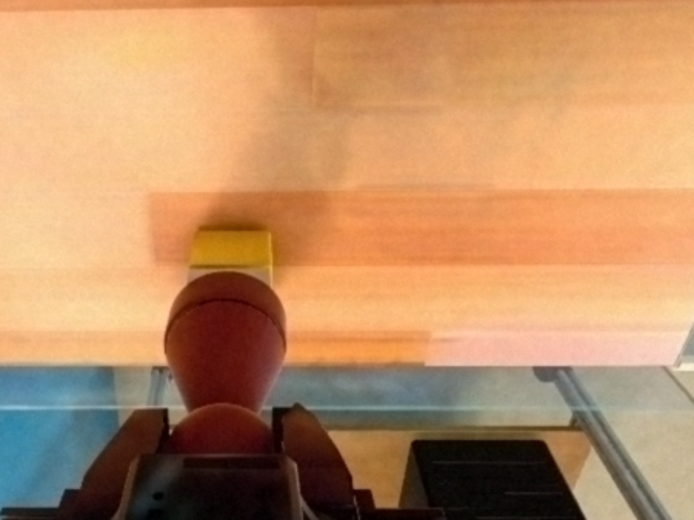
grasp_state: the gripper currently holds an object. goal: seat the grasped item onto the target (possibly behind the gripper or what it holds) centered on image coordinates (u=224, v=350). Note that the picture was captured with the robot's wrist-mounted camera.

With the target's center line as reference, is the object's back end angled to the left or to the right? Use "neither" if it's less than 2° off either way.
neither
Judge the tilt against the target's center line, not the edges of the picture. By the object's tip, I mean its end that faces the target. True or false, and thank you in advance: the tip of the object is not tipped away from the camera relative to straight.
False
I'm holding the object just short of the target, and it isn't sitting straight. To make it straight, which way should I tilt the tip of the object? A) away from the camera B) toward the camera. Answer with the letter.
B
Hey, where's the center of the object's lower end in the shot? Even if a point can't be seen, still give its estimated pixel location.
(225, 352)
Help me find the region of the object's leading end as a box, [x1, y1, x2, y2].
[166, 300, 283, 399]
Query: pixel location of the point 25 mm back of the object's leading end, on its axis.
(223, 397)
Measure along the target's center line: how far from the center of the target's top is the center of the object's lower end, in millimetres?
1 mm
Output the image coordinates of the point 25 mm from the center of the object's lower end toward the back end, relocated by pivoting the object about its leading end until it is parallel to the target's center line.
(222, 399)
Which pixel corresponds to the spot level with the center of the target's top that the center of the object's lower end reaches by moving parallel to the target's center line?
(225, 350)
